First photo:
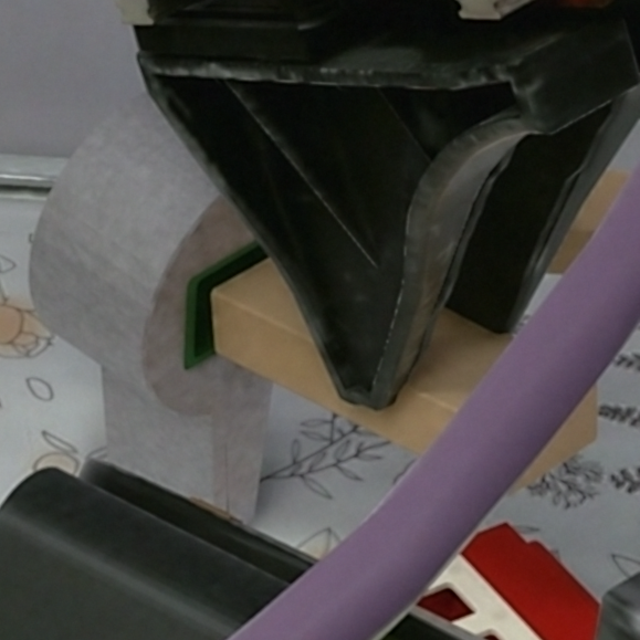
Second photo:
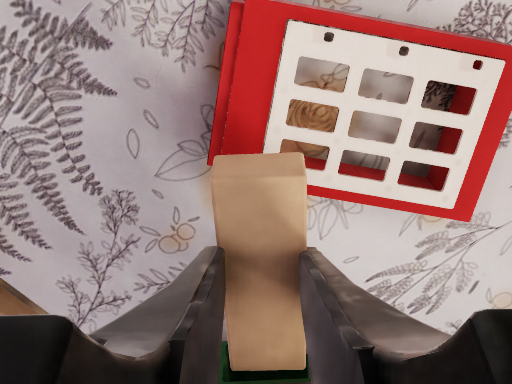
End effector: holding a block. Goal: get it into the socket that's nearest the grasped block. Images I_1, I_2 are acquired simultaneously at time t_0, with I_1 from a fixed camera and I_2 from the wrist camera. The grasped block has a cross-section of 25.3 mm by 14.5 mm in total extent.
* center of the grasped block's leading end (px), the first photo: [258, 295]
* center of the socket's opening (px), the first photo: [250, 288]
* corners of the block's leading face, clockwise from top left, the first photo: [208, 289], [303, 236], [307, 300], [213, 354]
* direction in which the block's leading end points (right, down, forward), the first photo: [-0.66, -0.36, 0.65]
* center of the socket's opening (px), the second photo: [266, 360]
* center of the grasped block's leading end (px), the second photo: [268, 354]
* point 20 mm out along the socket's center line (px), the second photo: [263, 312]
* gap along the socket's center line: 2.8 mm
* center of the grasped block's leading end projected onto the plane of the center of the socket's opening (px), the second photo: [268, 360]
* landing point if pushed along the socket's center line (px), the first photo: [248, 288]

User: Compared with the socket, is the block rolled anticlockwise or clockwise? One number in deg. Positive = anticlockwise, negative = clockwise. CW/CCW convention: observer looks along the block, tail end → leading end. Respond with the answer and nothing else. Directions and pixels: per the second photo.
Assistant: -0.8

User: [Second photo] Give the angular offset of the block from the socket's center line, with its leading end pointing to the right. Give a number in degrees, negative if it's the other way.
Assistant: -0.7

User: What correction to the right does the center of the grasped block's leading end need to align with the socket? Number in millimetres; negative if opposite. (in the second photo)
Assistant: -0.7

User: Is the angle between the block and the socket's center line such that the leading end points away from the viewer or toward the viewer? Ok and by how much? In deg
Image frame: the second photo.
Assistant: 9.4° away

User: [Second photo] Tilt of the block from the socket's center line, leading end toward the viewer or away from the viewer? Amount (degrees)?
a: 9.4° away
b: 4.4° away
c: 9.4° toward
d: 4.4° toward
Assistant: a

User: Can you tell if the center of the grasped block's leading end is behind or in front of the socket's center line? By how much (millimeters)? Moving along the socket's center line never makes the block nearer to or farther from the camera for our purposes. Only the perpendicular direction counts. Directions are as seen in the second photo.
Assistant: 0.4 mm in front

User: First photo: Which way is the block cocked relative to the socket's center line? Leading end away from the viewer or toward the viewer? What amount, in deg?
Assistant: 7.6° away

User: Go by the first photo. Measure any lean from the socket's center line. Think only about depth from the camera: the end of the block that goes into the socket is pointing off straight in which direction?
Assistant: Away from the camera

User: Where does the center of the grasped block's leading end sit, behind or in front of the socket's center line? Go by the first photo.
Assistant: in front
